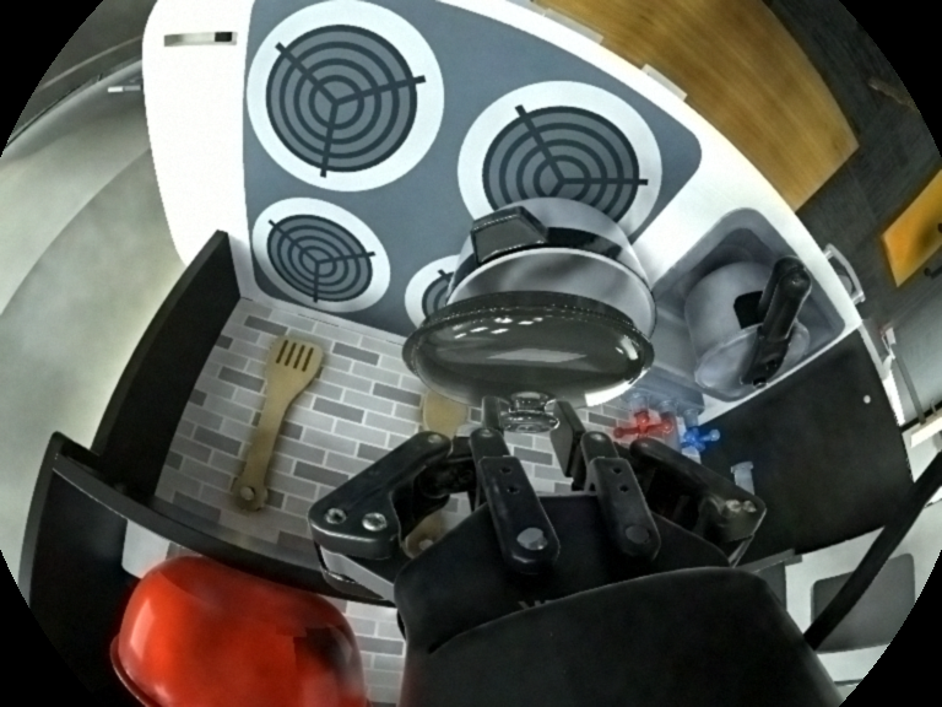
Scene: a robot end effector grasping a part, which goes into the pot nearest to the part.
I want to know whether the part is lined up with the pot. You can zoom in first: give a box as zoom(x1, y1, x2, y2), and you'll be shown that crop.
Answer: zoom(290, 20, 790, 520)
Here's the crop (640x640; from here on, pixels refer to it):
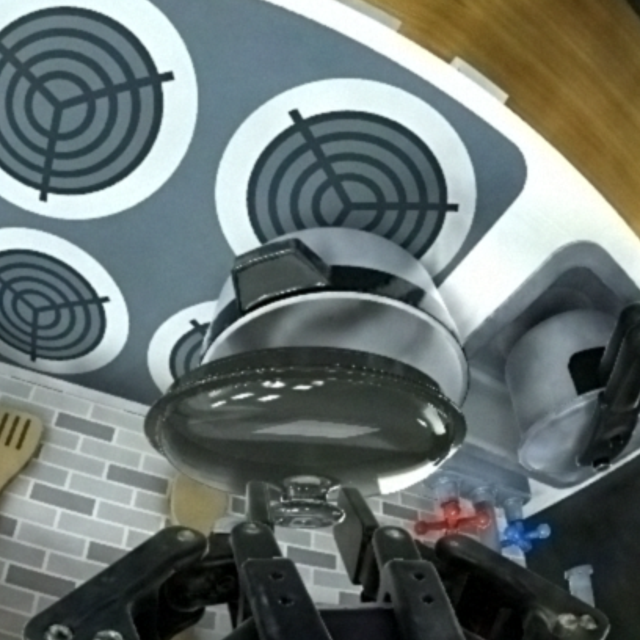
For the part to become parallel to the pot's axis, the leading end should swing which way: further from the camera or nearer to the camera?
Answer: Further
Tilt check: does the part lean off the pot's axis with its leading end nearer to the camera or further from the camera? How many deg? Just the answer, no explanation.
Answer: Nearer, 12.1 deg
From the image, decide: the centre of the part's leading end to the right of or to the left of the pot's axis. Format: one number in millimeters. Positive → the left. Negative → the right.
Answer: 12.3
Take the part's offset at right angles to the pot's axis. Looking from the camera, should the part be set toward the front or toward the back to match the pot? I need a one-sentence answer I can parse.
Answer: It should be set toward the back.
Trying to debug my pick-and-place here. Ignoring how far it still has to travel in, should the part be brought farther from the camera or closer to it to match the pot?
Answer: Farther
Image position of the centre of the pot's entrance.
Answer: (333, 401)
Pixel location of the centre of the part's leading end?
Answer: (305, 423)
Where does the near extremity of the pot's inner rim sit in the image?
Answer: (333, 298)
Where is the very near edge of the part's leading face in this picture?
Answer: (296, 344)
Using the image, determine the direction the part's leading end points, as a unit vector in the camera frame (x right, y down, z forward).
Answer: [0.06, -0.92, 0.38]
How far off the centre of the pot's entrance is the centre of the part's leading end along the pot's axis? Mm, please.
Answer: 23.4 mm
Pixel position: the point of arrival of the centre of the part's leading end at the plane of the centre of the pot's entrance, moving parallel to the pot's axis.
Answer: (305, 377)
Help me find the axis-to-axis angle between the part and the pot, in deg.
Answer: 12.1 deg
